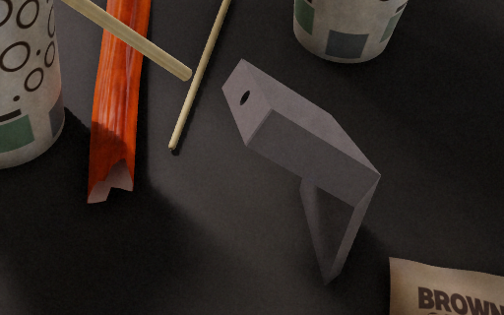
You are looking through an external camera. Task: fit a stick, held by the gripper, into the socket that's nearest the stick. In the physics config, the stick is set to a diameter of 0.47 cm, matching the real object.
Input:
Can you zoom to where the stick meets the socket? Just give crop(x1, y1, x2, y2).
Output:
crop(110, 10, 260, 160)
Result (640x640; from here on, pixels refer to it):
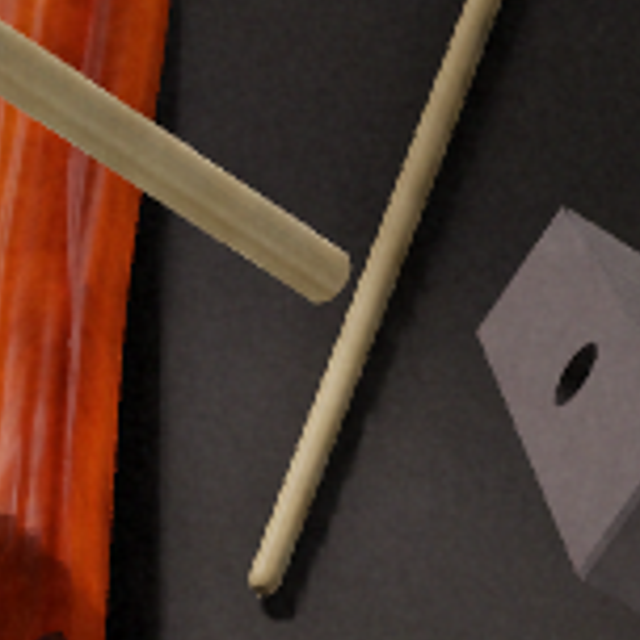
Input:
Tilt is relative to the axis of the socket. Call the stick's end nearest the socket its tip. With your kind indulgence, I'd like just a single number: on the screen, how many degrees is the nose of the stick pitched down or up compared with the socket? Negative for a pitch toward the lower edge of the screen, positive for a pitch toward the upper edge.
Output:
-3°
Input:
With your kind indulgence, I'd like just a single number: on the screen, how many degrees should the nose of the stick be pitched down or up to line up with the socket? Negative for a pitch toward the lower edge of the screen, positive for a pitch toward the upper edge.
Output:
+3°
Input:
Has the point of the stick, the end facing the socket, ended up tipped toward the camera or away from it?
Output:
Away from it
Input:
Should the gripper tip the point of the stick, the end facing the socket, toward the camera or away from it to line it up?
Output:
Toward the camera
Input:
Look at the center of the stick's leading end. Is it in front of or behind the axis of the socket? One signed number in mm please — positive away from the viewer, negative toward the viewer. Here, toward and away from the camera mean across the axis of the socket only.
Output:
+0.2
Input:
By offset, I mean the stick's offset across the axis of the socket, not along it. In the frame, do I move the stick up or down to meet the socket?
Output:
up
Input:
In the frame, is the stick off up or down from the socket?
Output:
down
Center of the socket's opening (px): x=575, y=374
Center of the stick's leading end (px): x=335, y=281
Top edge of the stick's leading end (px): x=351, y=256
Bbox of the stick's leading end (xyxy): [316, 256, 354, 306]
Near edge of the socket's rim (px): x=586, y=380
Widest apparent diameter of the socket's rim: 74 px
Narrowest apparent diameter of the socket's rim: 24 px
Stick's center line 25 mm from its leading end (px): x=77, y=109
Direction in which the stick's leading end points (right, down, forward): [0.72, 0.44, 0.54]
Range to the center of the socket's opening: 20.7 cm
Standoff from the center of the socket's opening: 21.5 mm
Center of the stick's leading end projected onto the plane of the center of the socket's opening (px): x=553, y=410
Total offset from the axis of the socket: 3.5 mm
